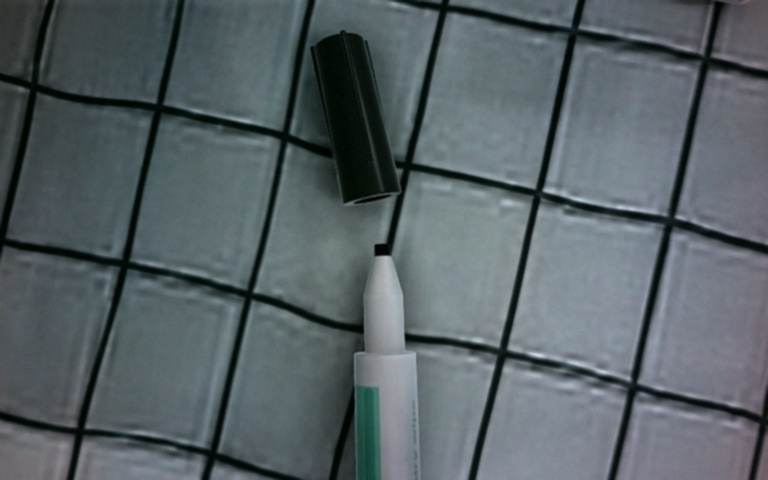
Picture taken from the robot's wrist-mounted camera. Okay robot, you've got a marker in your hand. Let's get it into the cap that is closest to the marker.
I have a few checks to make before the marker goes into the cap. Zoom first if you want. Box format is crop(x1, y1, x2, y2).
crop(260, 180, 490, 410)
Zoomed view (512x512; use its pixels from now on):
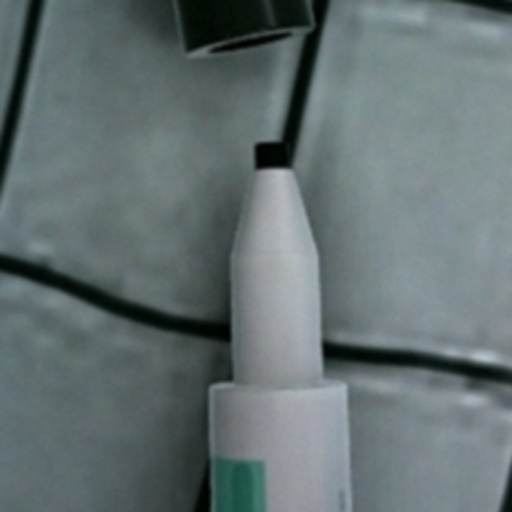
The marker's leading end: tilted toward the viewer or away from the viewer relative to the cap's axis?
away
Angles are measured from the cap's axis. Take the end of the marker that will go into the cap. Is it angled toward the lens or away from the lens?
Away from the lens
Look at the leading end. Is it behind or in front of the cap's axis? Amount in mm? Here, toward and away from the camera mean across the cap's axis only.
Hard to tell from this view: somewhere between 8.0 mm in front and 3.0 mm behind. I'd look again from closer, or from another side.
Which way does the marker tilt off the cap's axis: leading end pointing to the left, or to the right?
right
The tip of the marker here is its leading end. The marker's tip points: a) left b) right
b
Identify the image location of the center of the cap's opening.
[250, 42]
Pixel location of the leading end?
[271, 144]
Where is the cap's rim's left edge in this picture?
[207, 52]
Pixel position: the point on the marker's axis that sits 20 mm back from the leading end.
[276, 318]
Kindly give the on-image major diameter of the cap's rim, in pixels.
86 px
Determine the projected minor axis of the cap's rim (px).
9 px
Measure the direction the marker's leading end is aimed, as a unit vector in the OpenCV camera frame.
[-0.03, -0.99, 0.16]
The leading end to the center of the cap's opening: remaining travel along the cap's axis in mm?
12.2 mm
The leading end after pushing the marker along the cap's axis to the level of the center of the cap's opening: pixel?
[249, 41]
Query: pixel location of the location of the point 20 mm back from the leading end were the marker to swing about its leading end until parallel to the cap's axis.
[307, 312]
